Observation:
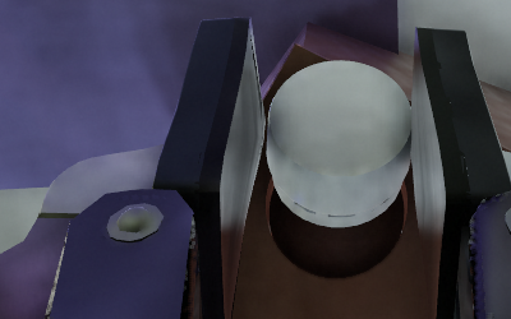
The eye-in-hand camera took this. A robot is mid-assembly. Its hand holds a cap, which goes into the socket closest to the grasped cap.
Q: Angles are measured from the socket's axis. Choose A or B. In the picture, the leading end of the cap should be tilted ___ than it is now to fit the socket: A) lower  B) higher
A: B
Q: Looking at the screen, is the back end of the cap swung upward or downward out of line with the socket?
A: upward
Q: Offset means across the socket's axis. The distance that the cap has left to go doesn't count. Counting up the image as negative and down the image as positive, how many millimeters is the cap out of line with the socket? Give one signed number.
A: -3.7 mm
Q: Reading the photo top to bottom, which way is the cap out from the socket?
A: Toward the top
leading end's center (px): (338, 168)
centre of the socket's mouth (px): (336, 202)
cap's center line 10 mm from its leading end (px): (340, 128)
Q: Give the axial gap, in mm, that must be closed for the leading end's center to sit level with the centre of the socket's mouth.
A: Can't tell exactly when looking along the axis: roughly 0 to 15 mm. A look from the side would settle it.
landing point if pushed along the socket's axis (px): (338, 178)
